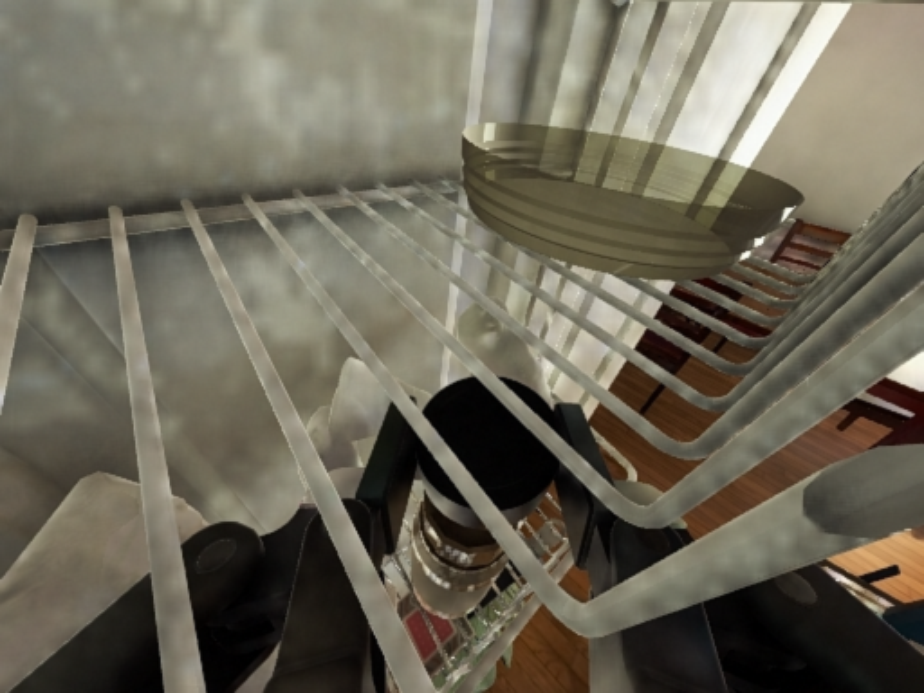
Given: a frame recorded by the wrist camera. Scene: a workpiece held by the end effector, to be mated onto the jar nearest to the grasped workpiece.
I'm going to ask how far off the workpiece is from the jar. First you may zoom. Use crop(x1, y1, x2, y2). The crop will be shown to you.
crop(340, 310, 600, 570)
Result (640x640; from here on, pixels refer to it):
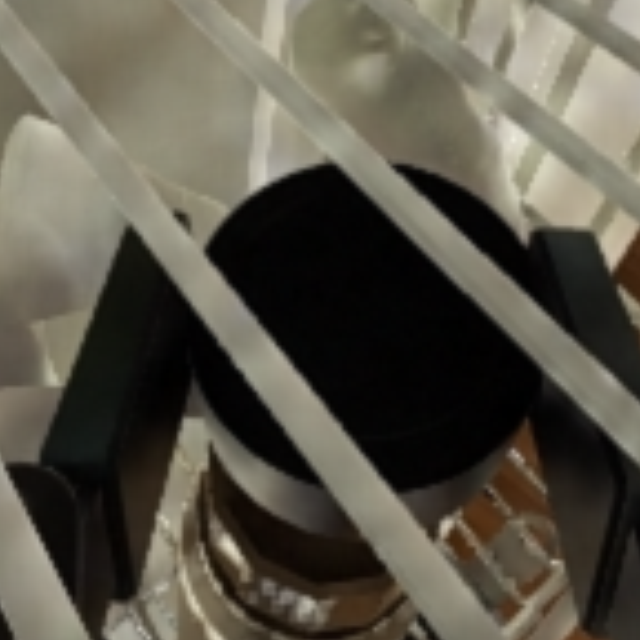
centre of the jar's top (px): [328, 460]
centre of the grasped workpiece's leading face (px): [358, 364]
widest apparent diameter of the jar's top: 256 px
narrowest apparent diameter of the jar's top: 234 px
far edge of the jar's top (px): [358, 355]
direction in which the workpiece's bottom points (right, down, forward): [0.02, 0.69, 0.72]
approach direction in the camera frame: [-0.10, 0.75, 0.65]
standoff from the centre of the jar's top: 26.5 mm
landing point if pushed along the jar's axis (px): [334, 449]
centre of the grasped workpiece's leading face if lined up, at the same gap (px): [352, 375]
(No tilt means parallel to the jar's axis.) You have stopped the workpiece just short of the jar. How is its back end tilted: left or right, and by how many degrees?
Left, 5°
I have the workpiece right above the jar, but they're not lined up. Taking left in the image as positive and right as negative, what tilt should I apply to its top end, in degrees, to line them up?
-5°
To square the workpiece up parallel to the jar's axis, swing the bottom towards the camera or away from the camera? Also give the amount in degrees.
7 degrees towards
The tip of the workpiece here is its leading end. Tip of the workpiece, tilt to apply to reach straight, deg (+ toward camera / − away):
7°
